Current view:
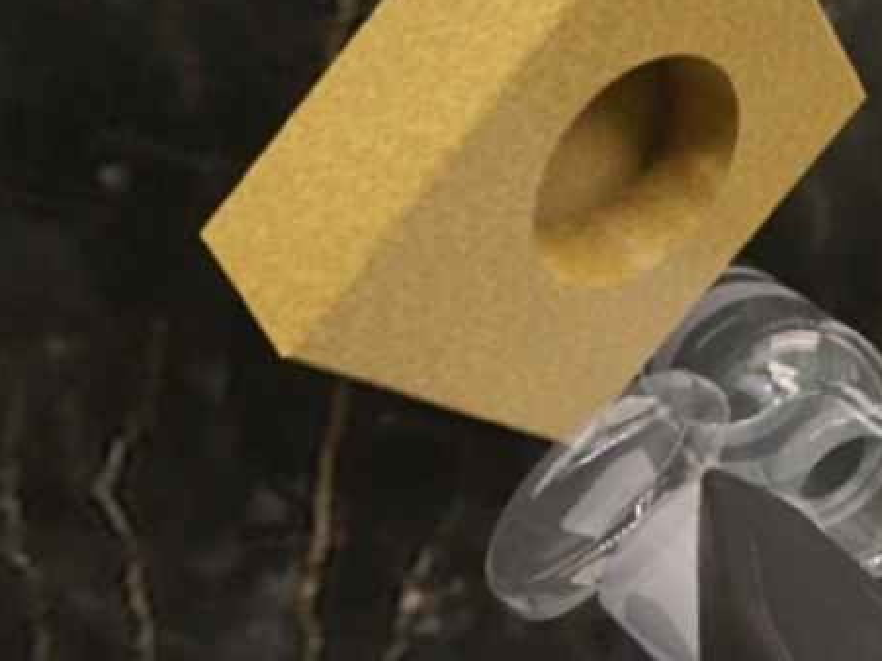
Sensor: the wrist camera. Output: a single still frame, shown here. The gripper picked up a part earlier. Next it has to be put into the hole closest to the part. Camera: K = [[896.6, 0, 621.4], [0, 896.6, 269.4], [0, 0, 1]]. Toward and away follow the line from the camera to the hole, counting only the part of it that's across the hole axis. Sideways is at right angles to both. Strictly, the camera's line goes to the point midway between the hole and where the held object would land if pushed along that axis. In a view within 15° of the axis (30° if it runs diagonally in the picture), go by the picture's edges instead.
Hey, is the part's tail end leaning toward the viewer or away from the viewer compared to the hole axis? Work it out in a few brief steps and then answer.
If it were straight, the part would be seen about 64° from end-on
It's seen about 69° from end-on
Its tail end leans 69 - 64 = 5° away from the viewer, so its leading end points toward the viewer
Answer: away
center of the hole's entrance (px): (642, 178)
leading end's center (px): (598, 478)
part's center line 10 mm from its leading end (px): (652, 533)
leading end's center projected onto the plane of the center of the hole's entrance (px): (478, 342)
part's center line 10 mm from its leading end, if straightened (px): (647, 534)
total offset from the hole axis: 34.7 mm
